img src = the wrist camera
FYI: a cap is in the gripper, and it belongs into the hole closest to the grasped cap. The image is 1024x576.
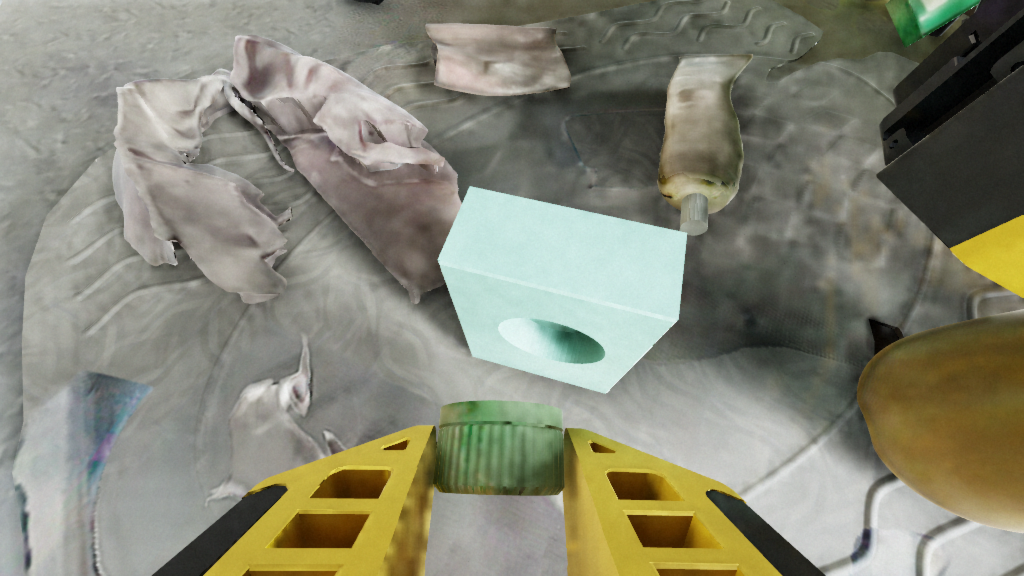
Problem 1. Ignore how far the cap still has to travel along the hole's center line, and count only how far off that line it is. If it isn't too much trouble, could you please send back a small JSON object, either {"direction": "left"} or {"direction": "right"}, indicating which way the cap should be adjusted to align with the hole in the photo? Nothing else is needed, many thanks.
{"direction": "right"}
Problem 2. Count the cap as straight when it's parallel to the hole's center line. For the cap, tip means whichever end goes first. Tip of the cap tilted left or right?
Left
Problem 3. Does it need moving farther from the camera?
Yes.
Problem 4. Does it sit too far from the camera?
No.
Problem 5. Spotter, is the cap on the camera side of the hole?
Yes
